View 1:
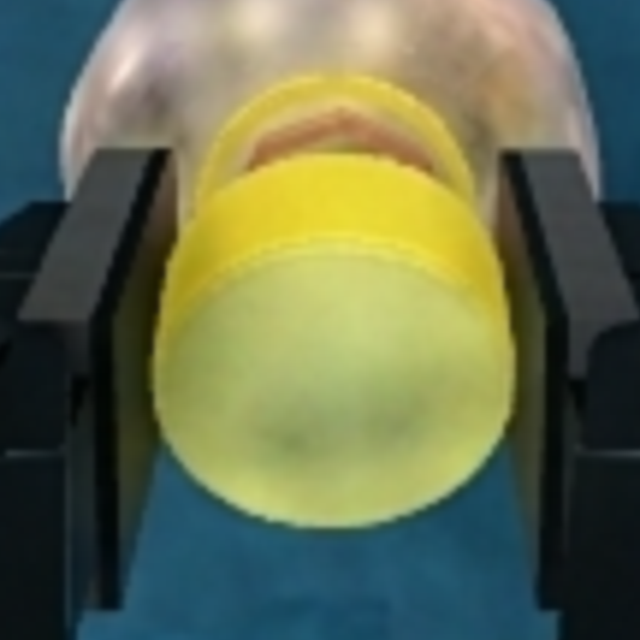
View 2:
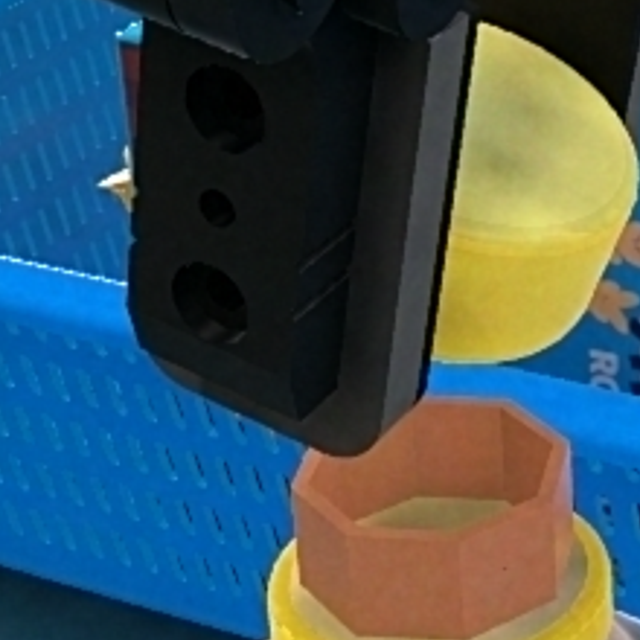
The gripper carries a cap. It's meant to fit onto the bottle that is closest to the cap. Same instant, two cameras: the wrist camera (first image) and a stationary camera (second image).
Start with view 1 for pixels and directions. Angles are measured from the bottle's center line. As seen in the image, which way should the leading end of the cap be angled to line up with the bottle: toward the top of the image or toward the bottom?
bottom
